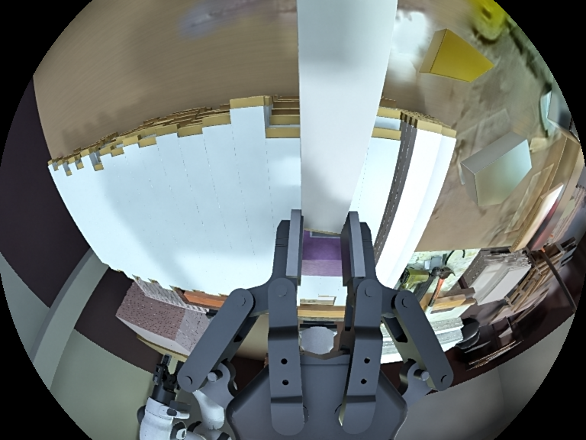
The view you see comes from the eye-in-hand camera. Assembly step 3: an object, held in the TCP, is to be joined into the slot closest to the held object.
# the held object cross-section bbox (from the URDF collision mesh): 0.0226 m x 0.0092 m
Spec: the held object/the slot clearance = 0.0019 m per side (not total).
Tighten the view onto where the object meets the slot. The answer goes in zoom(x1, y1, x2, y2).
zoom(220, 160, 410, 350)
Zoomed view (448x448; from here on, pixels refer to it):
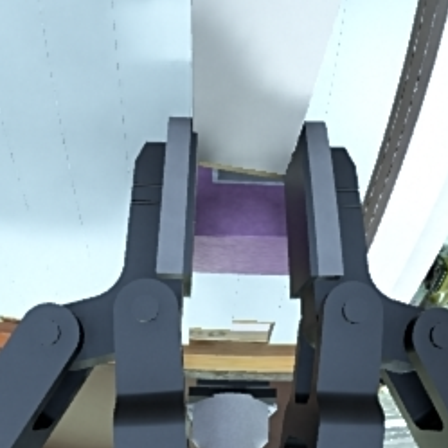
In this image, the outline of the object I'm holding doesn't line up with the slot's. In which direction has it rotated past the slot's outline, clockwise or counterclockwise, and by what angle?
Clockwise, 7.6°.
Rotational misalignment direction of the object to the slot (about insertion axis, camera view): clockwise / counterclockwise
clockwise
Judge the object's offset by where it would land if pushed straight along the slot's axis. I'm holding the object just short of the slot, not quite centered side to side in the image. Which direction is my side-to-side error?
Leftward.
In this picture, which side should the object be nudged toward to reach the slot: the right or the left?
It should be nudged toward the right.
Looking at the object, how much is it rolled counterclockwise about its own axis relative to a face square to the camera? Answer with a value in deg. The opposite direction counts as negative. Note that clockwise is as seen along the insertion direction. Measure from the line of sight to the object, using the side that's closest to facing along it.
0.4
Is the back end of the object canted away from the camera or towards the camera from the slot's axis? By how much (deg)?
0.2° away
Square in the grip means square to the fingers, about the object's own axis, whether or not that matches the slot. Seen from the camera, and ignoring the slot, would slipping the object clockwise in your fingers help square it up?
No
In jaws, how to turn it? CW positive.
-8.9°
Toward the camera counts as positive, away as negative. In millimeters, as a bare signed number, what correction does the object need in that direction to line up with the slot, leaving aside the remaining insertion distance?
-13.9
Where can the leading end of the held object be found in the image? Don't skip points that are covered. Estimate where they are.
[239, 164]
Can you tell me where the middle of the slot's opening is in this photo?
[261, 163]
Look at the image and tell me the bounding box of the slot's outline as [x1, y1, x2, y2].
[217, 143, 304, 183]
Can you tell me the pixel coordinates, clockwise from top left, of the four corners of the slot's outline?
[219, 143], [301, 146], [304, 183], [217, 180]
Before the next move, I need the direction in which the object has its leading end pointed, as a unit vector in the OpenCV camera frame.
[0.04, 0.52, 0.85]
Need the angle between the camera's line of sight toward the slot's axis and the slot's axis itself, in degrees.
29.4
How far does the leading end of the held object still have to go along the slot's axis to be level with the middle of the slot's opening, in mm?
21.9 mm
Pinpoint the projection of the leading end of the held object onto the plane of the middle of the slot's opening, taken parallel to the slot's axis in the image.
[233, 199]
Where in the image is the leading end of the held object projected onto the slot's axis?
[269, 123]
